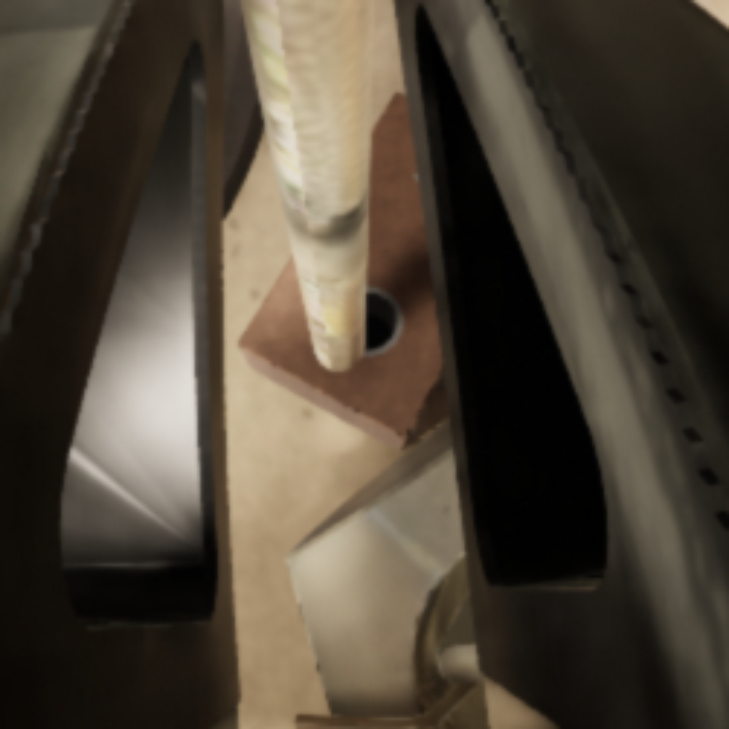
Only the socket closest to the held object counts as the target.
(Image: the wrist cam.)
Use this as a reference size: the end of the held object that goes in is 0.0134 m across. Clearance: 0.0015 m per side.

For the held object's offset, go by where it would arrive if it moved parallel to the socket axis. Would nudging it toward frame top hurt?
No
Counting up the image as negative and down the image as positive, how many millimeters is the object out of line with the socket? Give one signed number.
+7.5 mm
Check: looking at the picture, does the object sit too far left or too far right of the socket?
Too far left
